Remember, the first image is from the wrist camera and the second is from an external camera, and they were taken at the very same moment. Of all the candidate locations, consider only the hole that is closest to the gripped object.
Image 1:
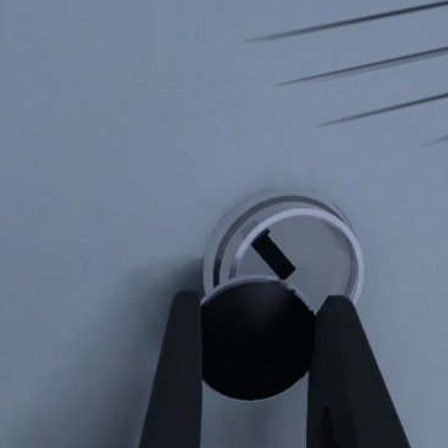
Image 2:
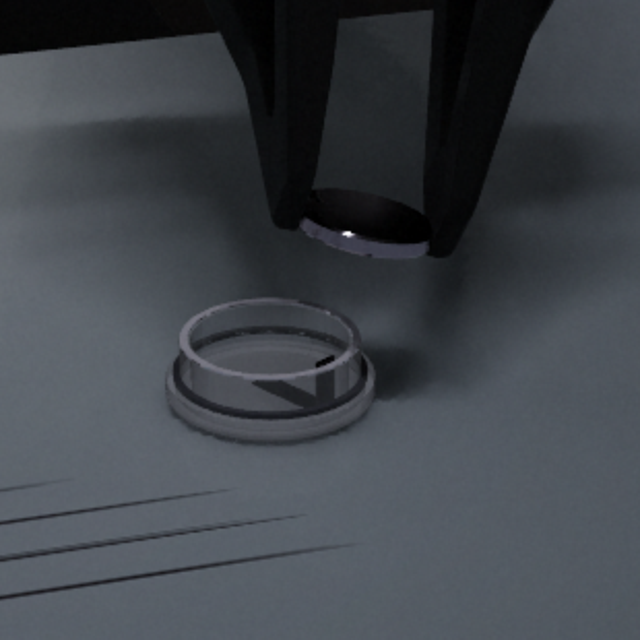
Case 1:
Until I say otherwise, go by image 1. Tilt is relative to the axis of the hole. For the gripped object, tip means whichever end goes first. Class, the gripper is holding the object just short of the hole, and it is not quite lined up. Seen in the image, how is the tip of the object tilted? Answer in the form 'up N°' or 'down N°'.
up 2.7°
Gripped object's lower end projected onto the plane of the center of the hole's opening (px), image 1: (226, 305)
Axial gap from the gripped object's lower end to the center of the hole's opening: 14 mm
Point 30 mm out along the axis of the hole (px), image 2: (268, 137)
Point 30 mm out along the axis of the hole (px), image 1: (377, 340)
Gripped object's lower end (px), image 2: (360, 235)
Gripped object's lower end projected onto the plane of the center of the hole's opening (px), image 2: (359, 322)
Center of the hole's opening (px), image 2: (269, 337)
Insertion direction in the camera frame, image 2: [0.03, 0.91, 0.41]
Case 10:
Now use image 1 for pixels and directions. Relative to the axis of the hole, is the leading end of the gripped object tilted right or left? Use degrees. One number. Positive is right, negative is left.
+12.3
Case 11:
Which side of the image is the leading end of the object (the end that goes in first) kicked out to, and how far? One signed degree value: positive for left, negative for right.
-12.3°
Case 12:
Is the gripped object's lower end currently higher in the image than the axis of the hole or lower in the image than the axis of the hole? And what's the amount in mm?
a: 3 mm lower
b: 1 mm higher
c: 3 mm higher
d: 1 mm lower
a
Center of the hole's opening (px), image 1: (298, 279)
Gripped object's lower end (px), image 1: (252, 333)
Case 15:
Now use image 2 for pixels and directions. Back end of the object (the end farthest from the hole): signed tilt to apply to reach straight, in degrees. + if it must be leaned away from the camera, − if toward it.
-4.4°
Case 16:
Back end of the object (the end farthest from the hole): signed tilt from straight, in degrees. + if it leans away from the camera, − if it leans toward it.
4.4°
